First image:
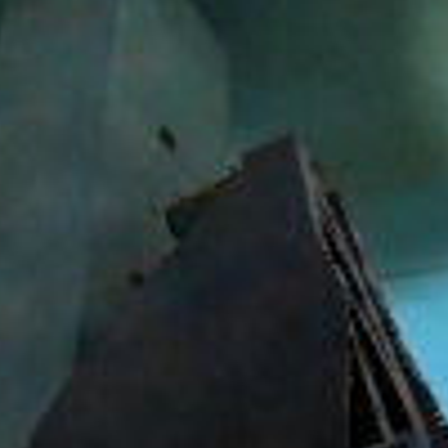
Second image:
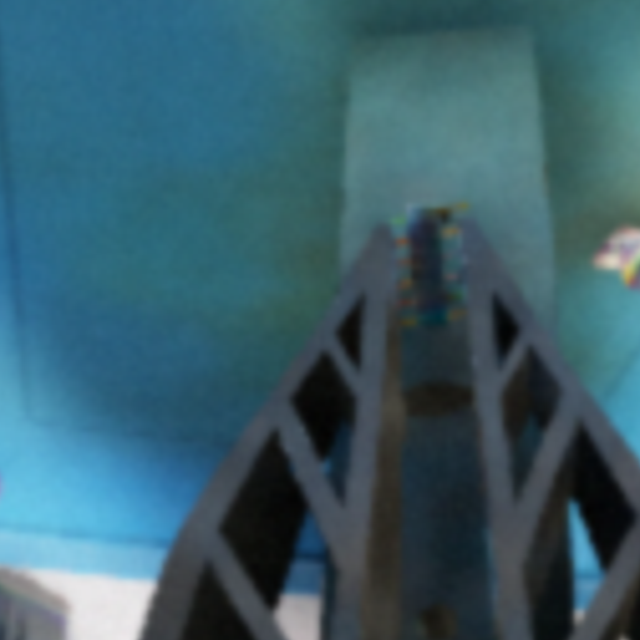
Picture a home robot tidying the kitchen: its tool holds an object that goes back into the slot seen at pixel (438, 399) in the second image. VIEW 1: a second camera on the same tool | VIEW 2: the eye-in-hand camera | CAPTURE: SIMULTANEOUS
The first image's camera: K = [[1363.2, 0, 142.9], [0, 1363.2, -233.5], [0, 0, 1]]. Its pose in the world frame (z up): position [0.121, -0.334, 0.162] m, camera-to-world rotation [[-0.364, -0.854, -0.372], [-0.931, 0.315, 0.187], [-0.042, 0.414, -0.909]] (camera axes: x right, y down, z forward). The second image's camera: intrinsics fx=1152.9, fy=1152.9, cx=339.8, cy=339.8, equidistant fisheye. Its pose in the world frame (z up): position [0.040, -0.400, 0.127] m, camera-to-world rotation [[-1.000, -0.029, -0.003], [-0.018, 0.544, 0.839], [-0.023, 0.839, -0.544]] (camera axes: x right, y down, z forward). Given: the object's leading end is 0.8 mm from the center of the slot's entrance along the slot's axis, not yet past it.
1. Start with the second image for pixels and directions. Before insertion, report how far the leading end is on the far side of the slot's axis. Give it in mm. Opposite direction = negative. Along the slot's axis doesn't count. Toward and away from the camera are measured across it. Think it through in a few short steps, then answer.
The second image: leading end at [438, 323], slot at [438, 399]
The first image: leading end at [168, 236], slot at [157, 307]
Let g be the gap along the axis, d the offset away from the second image's camera, and s the offset to the right in the second image
s ≈ 1.6 mm
In the second image it looks 8.1 mm out along the axis: 0.51 g + 0.86 d - 0.01 s = 8.1
In the first image it looks 3.6 mm out along the axis: 0.91 g + 0.26 d + 0.31 s = 3.6
Solving: g = 0.9 mm, d = 8.9 mm
So: 8.9
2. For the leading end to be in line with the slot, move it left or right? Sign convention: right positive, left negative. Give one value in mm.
-1.6
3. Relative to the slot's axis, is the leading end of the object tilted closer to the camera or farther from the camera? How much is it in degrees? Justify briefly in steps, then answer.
If it were straight, the object would be seen about 34° from end-on
It's seen about 42° from end-on
Its tail end leans 42 - 34 = 8° farther from the camera, so its leading end points closer to the camera
So: Closer, 8°
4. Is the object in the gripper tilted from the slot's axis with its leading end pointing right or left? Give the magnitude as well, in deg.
Left, 5°
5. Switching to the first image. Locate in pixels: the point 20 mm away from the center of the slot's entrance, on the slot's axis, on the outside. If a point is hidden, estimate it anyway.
[342, 225]
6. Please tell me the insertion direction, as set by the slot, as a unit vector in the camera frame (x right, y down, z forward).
[-0.84, 0.48, 0.26]
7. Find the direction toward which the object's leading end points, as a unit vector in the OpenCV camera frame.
[-0.87, 0.48, 0.11]
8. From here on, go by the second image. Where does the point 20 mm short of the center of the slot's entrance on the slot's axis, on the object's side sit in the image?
[414, 290]
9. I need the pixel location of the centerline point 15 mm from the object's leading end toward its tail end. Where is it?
[430, 223]
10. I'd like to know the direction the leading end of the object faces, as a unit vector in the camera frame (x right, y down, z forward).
[0.11, 0.65, 0.75]
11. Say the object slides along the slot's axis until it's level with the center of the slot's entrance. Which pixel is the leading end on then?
[438, 327]
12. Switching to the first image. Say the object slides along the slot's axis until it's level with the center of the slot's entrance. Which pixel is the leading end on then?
[161, 239]
